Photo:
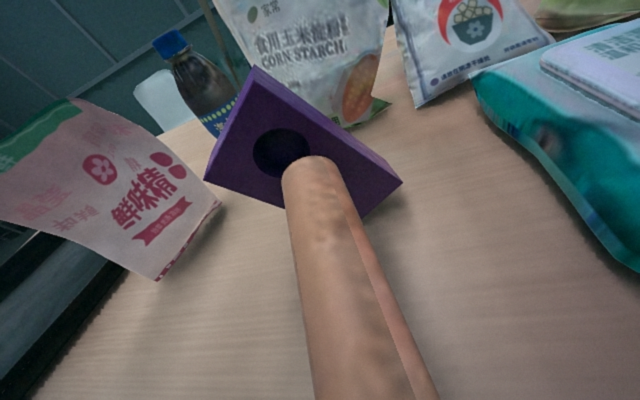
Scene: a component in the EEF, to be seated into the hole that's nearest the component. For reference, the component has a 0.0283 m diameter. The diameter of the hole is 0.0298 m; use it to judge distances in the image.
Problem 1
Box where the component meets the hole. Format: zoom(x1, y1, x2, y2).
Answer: zoom(80, 60, 420, 400)
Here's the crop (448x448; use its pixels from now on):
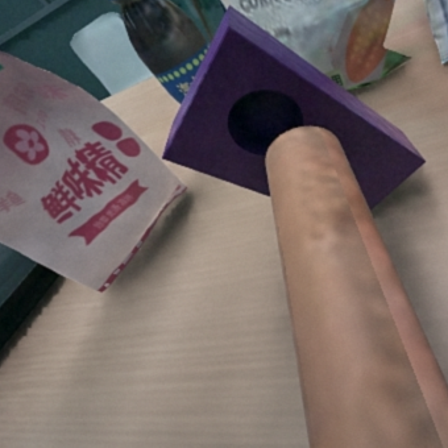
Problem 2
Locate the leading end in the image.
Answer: (303,156)
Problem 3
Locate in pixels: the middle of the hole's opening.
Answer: (266,125)
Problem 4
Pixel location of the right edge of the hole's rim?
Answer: (303,117)
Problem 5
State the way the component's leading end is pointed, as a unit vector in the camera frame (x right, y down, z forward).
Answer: [-0.23, -0.73, 0.64]
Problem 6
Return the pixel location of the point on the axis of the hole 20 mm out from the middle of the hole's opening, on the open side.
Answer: (271,155)
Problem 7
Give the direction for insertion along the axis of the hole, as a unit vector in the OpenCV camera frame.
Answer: [-0.21, -0.68, 0.70]
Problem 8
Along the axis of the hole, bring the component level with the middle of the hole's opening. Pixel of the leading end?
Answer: (296,130)
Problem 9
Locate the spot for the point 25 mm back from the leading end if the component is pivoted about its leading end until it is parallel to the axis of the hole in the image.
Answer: (318,205)
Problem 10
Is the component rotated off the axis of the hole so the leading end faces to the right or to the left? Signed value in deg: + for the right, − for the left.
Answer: -1
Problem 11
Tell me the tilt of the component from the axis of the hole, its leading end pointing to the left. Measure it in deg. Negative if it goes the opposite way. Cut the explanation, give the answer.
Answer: 1
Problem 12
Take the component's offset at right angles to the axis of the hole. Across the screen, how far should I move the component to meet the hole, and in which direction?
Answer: 11 mm to the left
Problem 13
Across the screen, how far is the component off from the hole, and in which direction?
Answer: 11 mm to the right
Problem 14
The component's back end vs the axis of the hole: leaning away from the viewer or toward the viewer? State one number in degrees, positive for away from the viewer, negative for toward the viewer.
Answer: 4
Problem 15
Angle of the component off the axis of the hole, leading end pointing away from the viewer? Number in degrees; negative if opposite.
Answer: -4
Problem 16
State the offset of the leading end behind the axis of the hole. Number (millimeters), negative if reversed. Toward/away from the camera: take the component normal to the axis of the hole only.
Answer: 5
